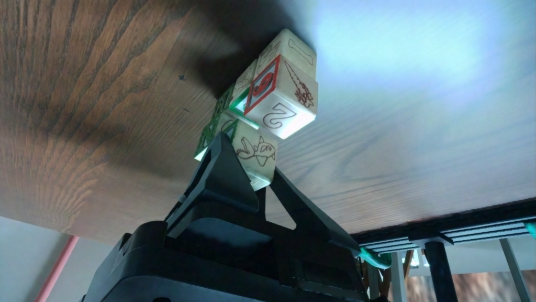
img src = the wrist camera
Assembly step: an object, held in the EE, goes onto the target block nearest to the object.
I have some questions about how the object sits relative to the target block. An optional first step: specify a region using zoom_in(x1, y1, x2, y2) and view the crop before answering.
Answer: zoom_in(170, 60, 320, 210)
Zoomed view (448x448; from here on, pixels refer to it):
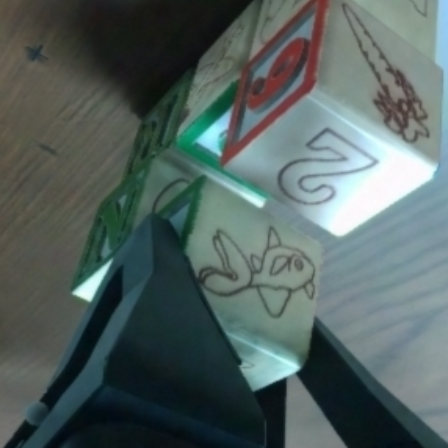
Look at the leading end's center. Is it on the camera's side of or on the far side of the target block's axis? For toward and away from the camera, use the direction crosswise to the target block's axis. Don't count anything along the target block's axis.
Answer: Camera's side
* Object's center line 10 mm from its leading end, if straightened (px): (218, 275)
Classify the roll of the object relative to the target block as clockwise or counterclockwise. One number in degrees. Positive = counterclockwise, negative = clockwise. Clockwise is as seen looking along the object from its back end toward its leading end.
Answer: -1
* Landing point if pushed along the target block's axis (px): (250, 132)
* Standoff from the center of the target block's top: 31 mm
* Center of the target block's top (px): (256, 145)
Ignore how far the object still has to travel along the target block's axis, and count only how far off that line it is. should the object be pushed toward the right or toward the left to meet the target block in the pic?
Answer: toward the right
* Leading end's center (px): (226, 237)
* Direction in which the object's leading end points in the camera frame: [0.14, -0.82, 0.56]
